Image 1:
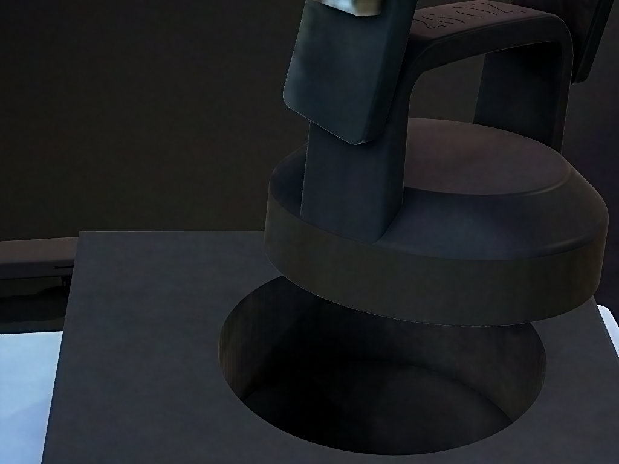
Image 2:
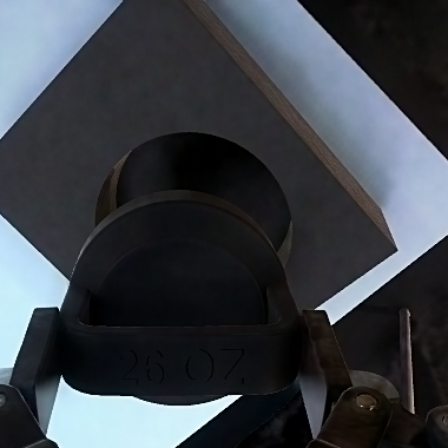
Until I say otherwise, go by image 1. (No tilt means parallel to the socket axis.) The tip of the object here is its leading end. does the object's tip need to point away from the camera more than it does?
yes
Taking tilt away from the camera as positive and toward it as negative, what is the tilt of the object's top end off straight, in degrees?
+11°
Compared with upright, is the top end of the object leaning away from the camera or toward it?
away
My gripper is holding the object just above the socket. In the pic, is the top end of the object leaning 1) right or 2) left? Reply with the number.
1
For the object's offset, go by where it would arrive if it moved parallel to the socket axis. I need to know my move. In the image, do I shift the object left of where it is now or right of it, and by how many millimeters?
Left of it, 9.7 mm
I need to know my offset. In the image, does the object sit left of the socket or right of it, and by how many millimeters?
Right of it, 9.7 mm
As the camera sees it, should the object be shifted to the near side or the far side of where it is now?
the far side
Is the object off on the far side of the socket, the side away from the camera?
No
